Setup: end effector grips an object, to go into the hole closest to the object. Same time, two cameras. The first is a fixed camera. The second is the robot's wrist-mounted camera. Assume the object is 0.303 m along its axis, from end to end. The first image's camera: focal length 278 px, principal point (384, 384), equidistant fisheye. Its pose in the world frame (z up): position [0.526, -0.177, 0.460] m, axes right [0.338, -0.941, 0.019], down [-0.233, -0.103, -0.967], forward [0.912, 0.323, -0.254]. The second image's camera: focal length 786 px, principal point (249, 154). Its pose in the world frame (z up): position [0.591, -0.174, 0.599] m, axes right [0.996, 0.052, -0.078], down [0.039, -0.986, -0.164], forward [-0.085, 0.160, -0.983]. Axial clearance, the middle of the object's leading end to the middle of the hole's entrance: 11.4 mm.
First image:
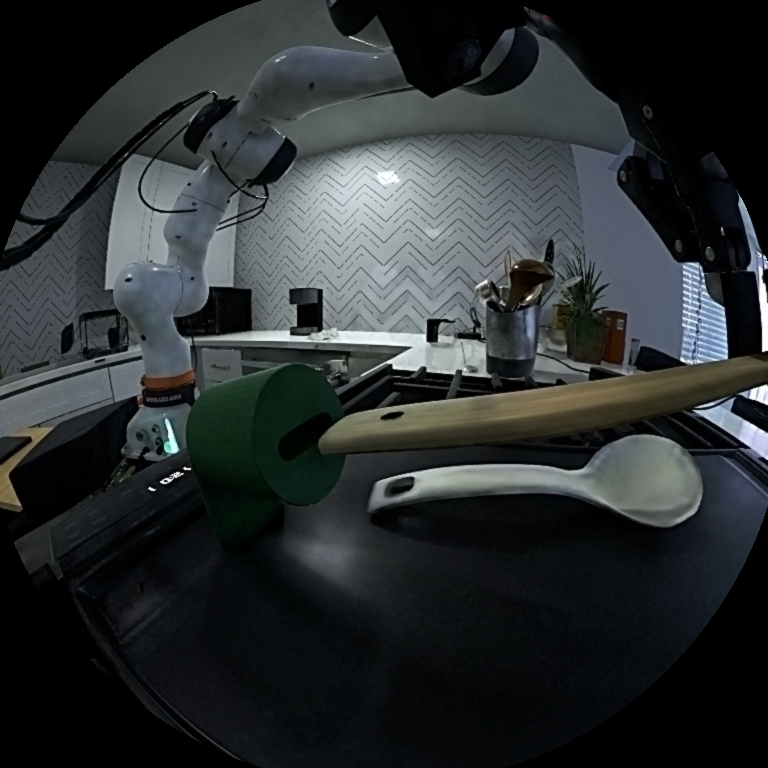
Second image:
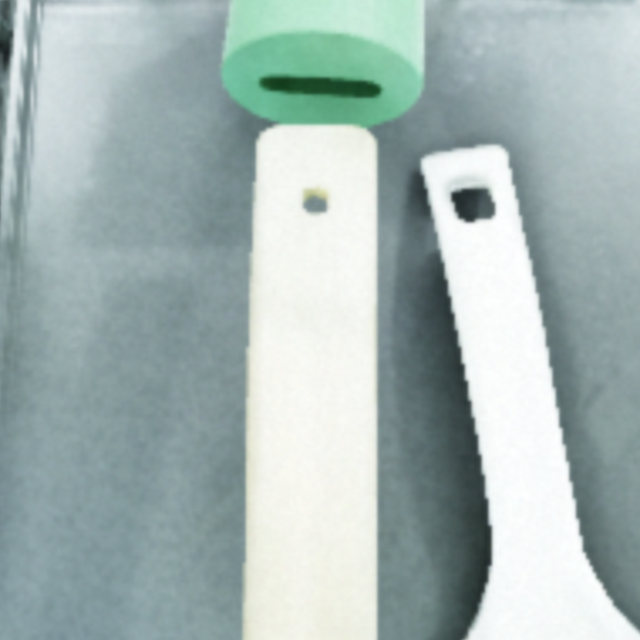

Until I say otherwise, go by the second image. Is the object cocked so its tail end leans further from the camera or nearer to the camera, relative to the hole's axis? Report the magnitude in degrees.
further, 1°

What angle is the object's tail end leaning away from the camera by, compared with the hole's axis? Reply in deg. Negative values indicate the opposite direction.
1

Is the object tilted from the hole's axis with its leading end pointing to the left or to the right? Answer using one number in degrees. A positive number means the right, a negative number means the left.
-4
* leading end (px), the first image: (337, 432)
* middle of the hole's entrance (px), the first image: (308, 434)
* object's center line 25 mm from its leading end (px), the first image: (419, 424)
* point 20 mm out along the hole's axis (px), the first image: (362, 430)
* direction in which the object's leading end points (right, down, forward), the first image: [-0.93, 0.15, 0.35]
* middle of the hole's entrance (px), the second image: (320, 86)
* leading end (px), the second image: (316, 130)
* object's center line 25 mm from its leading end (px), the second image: (316, 237)
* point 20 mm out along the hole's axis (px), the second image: (313, 165)
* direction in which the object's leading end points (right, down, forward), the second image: [0.04, -0.92, 0.40]
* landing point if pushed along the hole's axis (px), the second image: (319, 86)
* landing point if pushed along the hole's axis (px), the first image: (308, 433)

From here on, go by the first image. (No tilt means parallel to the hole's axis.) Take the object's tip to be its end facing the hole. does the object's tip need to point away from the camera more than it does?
yes

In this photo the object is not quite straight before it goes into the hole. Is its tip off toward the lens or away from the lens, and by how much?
Toward the lens, 4°
